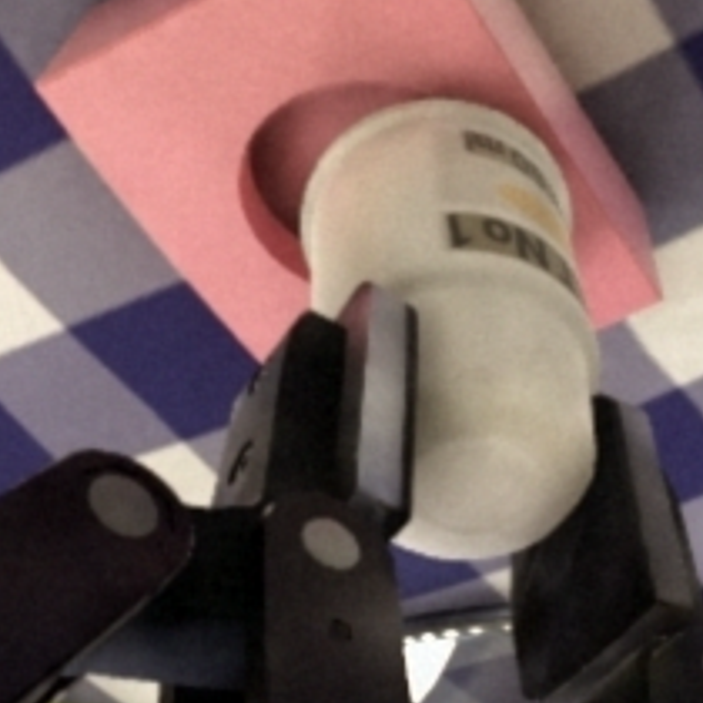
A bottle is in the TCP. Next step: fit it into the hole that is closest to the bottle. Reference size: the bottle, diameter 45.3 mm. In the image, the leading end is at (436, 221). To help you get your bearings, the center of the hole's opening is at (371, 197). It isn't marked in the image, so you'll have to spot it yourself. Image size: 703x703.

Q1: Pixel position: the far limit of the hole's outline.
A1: (363, 298)
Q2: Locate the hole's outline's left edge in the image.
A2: (237, 181)
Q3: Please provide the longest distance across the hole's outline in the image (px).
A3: 270
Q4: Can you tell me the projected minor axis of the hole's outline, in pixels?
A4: 216
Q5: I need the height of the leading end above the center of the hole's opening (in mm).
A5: 6.1
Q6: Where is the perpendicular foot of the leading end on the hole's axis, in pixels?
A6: (368, 218)
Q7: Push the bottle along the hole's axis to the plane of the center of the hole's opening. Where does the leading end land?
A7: (437, 201)
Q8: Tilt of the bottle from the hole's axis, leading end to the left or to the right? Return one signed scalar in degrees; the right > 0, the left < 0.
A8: -4
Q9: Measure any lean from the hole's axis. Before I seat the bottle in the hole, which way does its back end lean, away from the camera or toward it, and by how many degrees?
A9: Toward the camera, by 11 degrees.
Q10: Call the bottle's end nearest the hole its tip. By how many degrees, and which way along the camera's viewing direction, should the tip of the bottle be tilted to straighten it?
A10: 11° toward the camera
